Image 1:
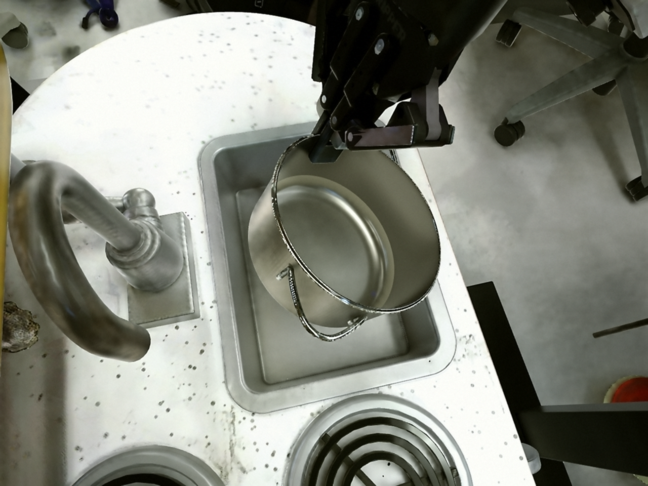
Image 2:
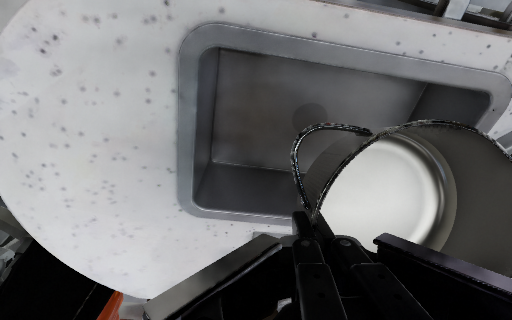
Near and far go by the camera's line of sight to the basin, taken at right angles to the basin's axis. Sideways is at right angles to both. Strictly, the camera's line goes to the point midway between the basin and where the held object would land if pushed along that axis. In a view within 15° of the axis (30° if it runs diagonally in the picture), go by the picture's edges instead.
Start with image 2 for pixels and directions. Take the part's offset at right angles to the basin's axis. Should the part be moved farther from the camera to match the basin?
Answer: No
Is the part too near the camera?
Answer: No
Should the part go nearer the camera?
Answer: Yes
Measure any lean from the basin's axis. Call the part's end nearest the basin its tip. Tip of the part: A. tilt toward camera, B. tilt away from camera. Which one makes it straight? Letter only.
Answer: A
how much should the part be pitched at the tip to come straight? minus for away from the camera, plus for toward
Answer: +24°
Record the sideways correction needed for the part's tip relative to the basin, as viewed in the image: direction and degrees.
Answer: Right, 17°
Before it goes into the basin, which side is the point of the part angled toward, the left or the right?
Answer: It's angled toward the left.
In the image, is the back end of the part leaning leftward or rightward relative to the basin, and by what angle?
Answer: Rightward, 17°
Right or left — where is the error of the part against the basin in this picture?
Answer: Right
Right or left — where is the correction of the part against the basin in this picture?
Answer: Left
